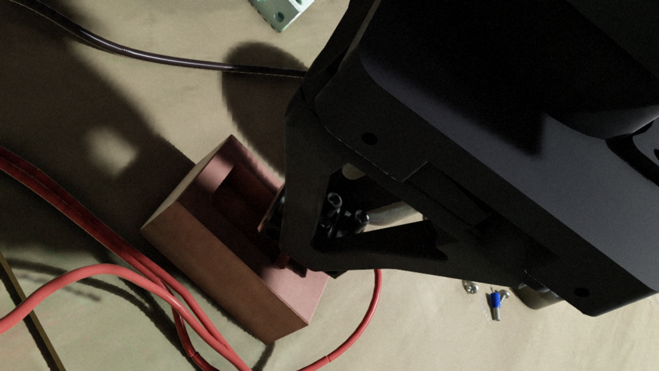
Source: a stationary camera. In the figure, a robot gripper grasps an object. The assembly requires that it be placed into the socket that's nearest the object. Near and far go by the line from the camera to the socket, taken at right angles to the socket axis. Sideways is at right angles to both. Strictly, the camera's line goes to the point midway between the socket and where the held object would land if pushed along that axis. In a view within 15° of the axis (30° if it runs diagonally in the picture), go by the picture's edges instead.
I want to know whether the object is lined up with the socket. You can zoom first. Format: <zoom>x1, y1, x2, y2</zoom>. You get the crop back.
<zoom>140, 110, 390, 360</zoom>
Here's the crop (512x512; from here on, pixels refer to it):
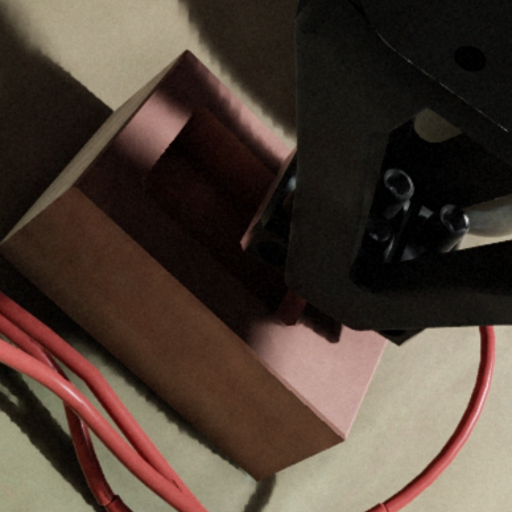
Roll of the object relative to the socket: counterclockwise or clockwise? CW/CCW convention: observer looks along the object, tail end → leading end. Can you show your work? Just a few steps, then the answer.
Across its leading end, its midline runs from (260, 203) to (420, 302)
Matched to the socket, that would run from (263, 198) to (418, 308)
So it's rolled about 4° counterclockwise
=> Counterclockwise
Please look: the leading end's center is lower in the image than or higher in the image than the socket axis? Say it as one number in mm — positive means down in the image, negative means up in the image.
13.8
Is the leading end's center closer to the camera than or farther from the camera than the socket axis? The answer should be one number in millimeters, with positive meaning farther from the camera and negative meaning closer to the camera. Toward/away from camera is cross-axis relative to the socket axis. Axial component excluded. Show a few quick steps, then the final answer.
Leading end at (341, 253), socket at (245, 214)
Gap along the axis ≈ 5.8 mm
Pushed straight in, it lands at (318, 267)
Its miss has a component of 33.0 px farther from the camera
Scale that way ≈ 4.16 px/mm
Offset = 33.0 / 4.16 = 7.9 mm
=> 7.9
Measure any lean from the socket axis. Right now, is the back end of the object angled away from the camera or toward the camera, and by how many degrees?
Toward the camera, 11 degrees
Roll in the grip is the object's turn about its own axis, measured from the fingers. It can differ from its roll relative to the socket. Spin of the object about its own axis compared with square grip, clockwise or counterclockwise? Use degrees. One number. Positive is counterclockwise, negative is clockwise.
0
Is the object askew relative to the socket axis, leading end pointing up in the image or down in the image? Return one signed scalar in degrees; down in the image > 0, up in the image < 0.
9
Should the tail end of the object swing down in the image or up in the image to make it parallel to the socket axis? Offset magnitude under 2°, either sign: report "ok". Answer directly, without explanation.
Down
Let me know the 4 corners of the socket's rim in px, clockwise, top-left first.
(201, 103), (339, 239), (292, 330), (137, 185)
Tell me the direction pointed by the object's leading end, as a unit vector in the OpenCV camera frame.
[-0.47, 0.51, 0.72]
